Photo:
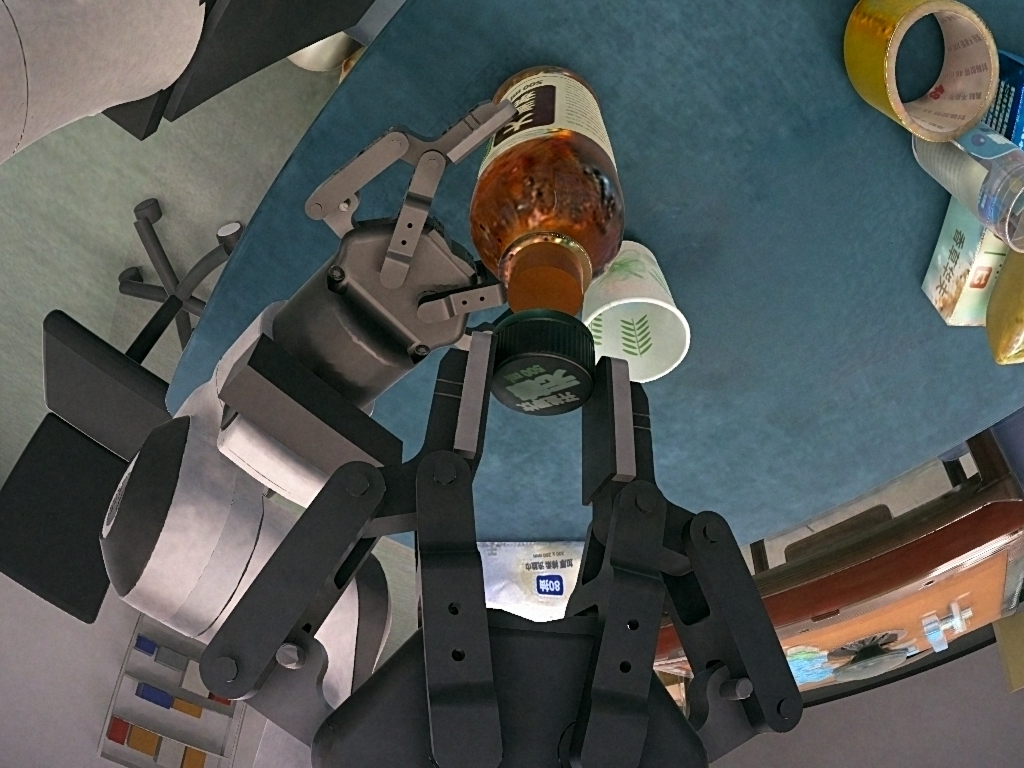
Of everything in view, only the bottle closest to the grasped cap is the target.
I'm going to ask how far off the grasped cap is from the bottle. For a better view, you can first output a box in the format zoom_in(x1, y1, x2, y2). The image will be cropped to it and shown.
zoom_in(430, 220, 640, 430)
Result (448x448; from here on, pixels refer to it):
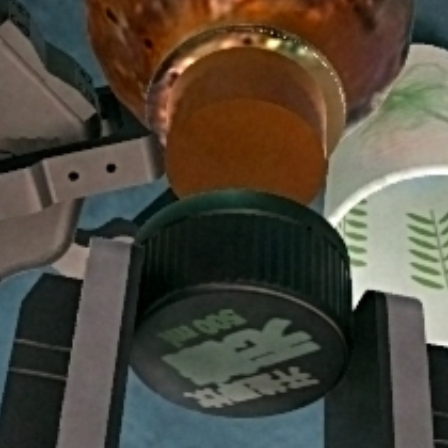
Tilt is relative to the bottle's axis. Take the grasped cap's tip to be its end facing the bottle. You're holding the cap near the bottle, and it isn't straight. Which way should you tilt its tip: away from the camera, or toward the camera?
away
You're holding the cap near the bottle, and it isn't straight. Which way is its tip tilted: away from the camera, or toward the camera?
toward
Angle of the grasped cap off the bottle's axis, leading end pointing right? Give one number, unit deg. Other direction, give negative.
-1
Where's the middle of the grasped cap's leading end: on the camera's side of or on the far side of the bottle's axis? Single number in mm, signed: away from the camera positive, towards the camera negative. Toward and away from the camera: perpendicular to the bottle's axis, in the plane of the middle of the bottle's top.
0.0
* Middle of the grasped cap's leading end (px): (239,265)
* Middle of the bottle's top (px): (245,166)
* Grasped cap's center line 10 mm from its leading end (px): (237,322)
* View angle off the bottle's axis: 37°
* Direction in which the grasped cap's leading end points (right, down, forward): [0.07, -0.80, 0.59]
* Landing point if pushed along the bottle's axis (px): (246,166)
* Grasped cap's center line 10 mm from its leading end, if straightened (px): (236,315)
